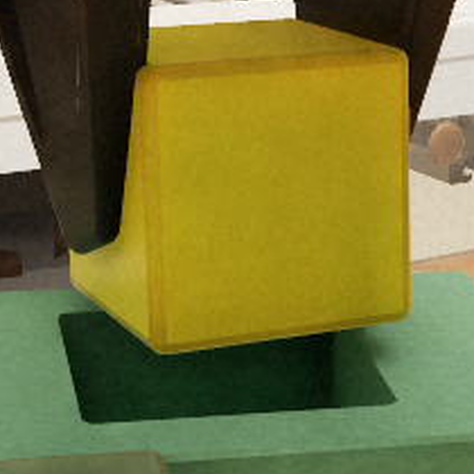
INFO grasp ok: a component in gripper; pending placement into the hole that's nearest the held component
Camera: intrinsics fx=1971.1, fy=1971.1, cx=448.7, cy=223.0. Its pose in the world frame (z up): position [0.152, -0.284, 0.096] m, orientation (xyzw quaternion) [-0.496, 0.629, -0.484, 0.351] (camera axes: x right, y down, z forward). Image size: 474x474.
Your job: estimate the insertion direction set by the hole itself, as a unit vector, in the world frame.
[0.00, 0.00, -1.00]
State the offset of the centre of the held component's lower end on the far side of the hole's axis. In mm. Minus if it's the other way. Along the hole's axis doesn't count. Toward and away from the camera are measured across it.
10
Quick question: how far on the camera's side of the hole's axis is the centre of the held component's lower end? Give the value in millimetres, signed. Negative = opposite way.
-10
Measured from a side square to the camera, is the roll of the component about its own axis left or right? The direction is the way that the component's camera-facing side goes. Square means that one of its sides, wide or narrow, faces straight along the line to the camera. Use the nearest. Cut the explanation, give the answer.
Right
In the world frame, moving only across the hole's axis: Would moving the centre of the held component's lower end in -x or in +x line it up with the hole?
-x
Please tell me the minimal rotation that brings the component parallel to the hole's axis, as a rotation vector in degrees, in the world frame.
[2, -4, 0]
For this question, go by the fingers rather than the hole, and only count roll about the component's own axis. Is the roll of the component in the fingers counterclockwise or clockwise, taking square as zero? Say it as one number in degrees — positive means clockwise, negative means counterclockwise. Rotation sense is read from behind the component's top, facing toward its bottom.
3
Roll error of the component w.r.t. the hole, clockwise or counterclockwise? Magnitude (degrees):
Counterclockwise, 12°
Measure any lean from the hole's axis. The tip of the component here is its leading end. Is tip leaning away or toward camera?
toward
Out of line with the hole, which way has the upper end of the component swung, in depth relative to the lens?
Away from the lens
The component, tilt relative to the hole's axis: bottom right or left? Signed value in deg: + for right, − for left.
2
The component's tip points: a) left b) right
b
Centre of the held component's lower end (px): [236, 305]
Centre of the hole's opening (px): [219, 356]
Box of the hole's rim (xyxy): [56, 299, 400, 424]
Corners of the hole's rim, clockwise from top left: [56, 313], [333, 299], [400, 404], [82, 424]
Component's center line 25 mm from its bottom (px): [229, 77]
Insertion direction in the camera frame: [-0.04, 0.96, 0.28]
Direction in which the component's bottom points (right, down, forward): [0.01, 0.97, 0.23]
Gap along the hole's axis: 2 mm
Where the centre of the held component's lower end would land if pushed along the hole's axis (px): [236, 323]
